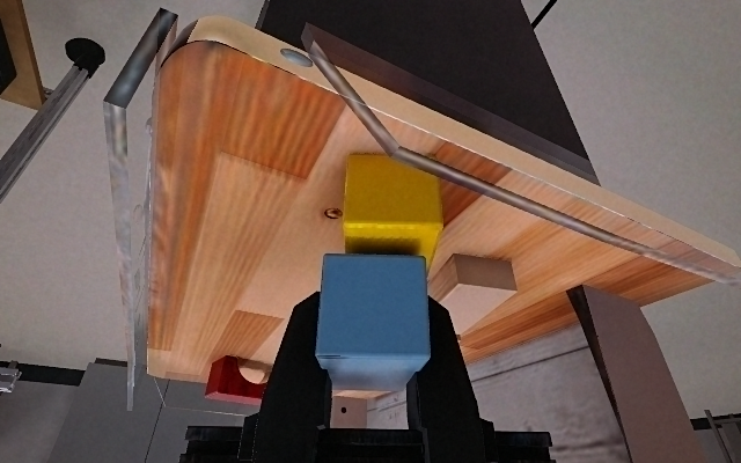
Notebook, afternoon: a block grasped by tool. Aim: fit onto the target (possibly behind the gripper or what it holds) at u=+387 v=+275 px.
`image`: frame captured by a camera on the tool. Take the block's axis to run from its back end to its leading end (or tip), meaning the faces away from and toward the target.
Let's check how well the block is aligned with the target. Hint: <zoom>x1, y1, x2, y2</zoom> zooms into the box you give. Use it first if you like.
<zoom>260, 160, 520, 420</zoom>
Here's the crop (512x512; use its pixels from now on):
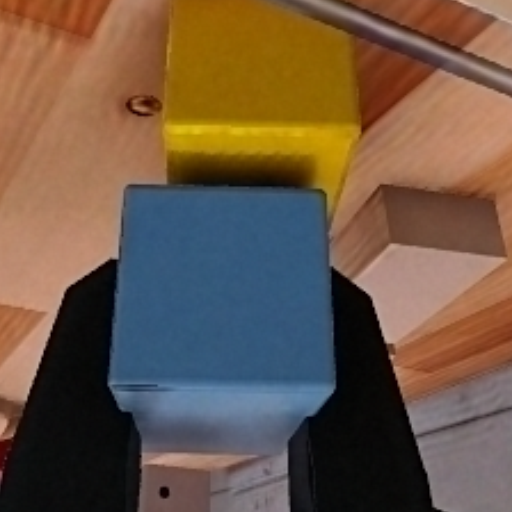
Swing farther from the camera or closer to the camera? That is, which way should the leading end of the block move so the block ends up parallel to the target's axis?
farther
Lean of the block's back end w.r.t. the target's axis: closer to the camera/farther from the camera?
farther
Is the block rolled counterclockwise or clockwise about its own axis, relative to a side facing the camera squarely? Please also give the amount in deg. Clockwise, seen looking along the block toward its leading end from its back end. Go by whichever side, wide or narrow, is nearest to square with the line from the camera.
clockwise, 2°
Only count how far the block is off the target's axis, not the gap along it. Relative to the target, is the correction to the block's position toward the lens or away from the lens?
Toward the lens
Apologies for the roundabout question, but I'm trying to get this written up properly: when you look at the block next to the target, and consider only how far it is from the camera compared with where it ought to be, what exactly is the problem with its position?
It's too far from the camera
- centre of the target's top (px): [251, 226]
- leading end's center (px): [219, 259]
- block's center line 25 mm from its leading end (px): [217, 406]
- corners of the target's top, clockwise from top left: [160, 126], [365, 131], [313, 295], [173, 292]
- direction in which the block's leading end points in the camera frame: [0.01, -0.87, 0.50]
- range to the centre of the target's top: 13.2 cm
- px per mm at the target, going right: 5.8
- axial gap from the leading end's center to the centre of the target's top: 3.8 mm
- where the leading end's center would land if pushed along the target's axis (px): [219, 239]
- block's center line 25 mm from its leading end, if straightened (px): [216, 403]
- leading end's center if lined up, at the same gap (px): [251, 246]
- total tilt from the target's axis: 4°
